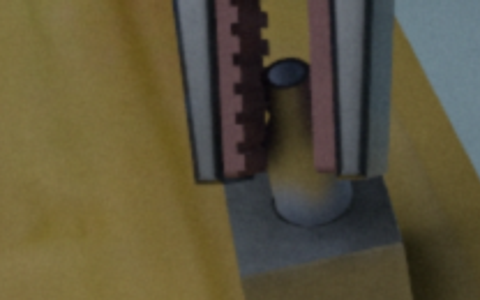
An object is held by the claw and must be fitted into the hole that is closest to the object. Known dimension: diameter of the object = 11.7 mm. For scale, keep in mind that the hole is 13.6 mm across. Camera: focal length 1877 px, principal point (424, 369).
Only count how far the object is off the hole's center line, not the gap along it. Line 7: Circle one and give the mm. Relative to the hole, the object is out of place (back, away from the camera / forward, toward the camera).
Forward, toward the camera, 1.7 mm

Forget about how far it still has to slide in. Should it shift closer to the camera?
No

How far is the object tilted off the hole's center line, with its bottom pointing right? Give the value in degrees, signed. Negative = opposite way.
0.9

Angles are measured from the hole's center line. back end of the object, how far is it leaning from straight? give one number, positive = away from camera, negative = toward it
-4.4°

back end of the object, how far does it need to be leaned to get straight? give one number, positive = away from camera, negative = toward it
+4.4°
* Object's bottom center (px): (314, 199)
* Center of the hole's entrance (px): (315, 197)
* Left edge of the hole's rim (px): (271, 206)
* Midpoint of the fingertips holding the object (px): (293, 157)
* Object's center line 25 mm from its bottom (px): (286, 73)
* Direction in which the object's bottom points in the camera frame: [0.12, 0.65, 0.75]
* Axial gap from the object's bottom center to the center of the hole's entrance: 1.1 mm
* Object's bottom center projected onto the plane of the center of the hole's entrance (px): (315, 204)
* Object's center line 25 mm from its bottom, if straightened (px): (287, 64)
